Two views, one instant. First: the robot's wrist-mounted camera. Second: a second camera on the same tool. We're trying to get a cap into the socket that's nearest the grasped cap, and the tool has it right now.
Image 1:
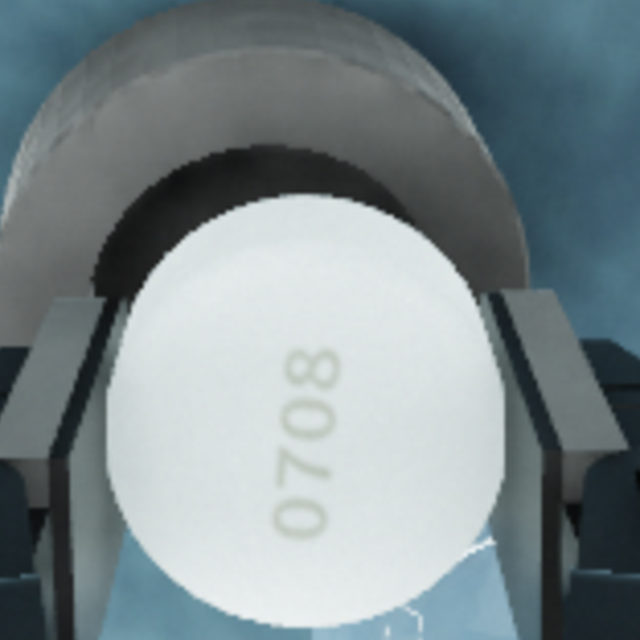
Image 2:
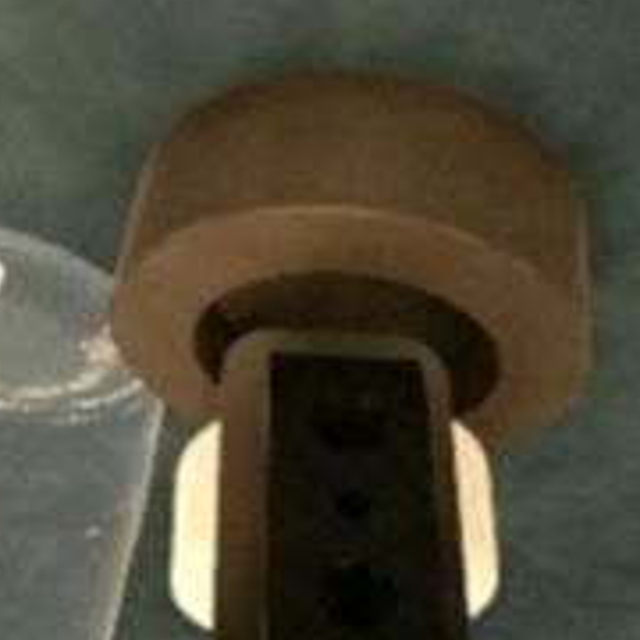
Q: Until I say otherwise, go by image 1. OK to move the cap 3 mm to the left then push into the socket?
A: No. Tilt the cap's rear end 4° to the right and 7° away from the viewer, pivoting on its leading end. Then make that move, and guide it straight in.
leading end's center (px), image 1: (304, 368)
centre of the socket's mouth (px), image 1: (263, 309)
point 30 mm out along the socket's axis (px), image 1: (289, 471)
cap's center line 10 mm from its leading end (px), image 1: (305, 412)
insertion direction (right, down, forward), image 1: [-0.09, -0.27, 0.96]
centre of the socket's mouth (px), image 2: (345, 362)
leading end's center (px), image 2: (332, 470)
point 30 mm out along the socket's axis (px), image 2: (317, 601)
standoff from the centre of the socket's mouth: 13 mm
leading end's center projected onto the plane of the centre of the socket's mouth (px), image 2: (343, 374)
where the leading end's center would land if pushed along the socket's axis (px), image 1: (292, 306)
